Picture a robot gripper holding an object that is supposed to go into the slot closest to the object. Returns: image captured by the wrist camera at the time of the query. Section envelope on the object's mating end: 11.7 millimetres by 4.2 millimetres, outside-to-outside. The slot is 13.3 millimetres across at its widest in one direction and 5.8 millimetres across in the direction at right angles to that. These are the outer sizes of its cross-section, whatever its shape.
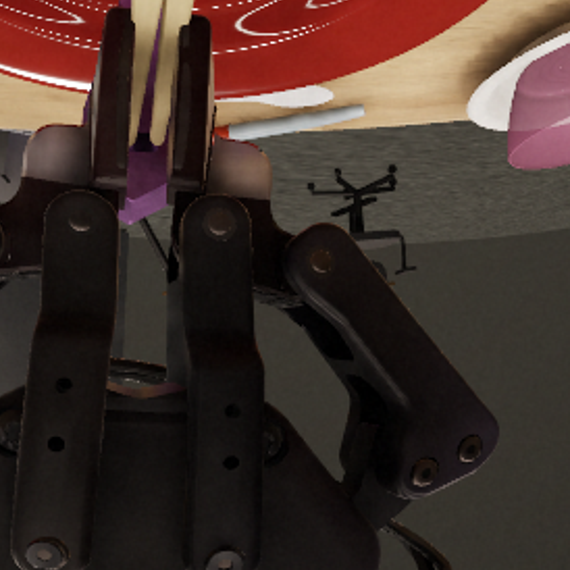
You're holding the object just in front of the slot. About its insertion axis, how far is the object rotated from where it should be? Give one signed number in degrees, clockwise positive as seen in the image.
-6°
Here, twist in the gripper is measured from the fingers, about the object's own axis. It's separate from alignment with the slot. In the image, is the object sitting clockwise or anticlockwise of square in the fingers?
anticlockwise
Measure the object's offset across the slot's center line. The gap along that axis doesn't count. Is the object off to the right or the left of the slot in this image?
The right
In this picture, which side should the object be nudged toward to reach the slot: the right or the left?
It should be nudged toward the left.
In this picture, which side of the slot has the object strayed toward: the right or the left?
It has strayed toward the right.
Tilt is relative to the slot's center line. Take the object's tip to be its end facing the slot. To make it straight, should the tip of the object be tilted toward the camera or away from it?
The tip should be tilted 10° away from the camera.
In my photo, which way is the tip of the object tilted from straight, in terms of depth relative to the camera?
Toward the camera
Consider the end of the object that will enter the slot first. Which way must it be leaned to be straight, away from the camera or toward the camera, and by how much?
Away from the camera, 10°
